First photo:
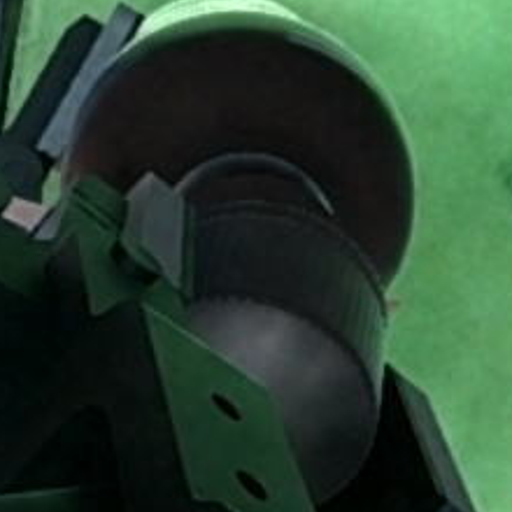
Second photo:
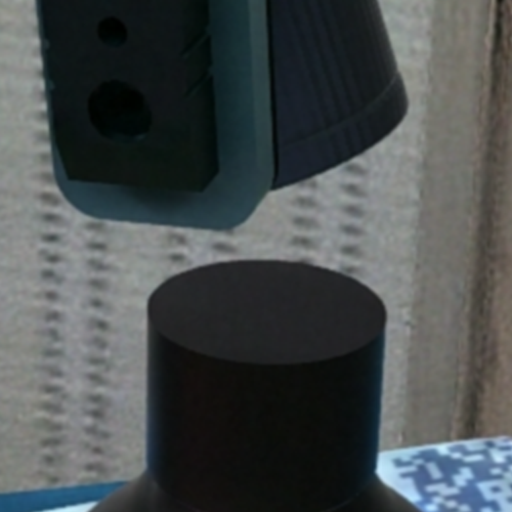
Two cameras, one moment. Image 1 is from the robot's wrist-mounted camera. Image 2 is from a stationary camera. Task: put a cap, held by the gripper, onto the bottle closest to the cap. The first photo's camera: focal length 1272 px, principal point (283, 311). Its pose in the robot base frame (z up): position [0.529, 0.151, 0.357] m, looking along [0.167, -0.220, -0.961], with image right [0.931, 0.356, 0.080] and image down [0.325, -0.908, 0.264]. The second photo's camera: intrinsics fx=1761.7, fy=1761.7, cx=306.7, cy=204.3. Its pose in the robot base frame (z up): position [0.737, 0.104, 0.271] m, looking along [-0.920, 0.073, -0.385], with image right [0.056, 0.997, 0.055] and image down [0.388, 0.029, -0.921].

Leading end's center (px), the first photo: (259, 312)
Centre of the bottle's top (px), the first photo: (253, 271)
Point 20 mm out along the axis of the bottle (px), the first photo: (262, 308)
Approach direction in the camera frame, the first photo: [-0.08, -0.26, 0.96]
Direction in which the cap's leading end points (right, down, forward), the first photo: [0.10, -0.53, 0.84]
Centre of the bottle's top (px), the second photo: (267, 307)
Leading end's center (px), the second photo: (269, 148)
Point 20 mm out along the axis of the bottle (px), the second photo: (275, 146)
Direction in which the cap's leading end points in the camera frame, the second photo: [0.28, 0.90, 0.33]
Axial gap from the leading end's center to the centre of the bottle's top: 2.0 cm
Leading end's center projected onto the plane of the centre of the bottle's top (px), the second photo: (261, 307)
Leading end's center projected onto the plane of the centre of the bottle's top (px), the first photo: (251, 275)
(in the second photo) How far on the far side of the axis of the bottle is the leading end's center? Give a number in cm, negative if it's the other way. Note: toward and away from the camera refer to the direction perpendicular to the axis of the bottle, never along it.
0.0
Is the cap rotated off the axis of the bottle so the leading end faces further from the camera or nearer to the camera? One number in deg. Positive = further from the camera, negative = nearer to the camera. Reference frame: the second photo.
-3
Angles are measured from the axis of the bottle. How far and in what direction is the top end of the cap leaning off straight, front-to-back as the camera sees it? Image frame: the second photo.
3° away from the camera
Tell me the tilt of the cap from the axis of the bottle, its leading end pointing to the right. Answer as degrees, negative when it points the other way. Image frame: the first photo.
+10
